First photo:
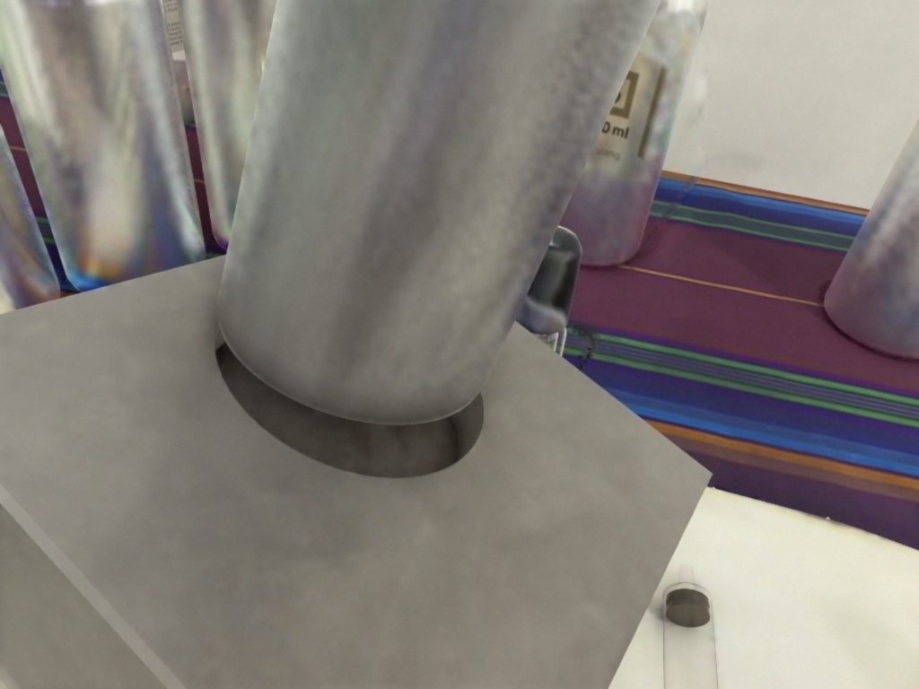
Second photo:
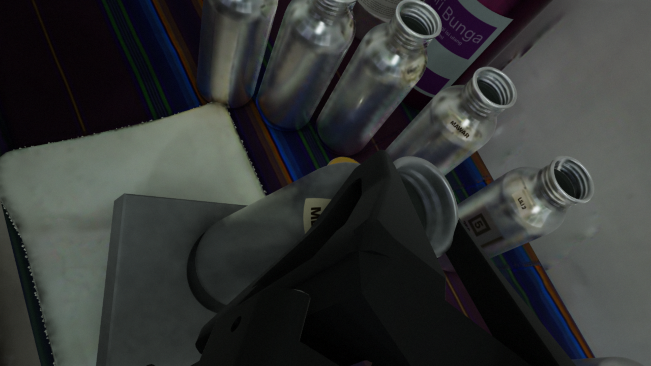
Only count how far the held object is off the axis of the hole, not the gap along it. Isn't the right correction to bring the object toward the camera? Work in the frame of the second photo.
Yes

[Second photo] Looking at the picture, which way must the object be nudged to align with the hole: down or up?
Down

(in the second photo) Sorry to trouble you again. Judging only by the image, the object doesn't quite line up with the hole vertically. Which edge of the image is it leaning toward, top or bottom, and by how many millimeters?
Top, 3.9 mm

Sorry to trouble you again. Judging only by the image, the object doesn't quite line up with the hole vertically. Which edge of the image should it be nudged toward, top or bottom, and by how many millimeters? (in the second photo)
Bottom, 3.9 mm

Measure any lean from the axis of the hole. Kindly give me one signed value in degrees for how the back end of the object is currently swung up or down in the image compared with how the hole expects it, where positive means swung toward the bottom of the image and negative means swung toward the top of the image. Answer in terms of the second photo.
-7°

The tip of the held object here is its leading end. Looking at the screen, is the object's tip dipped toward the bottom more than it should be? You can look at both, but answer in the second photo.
Yes
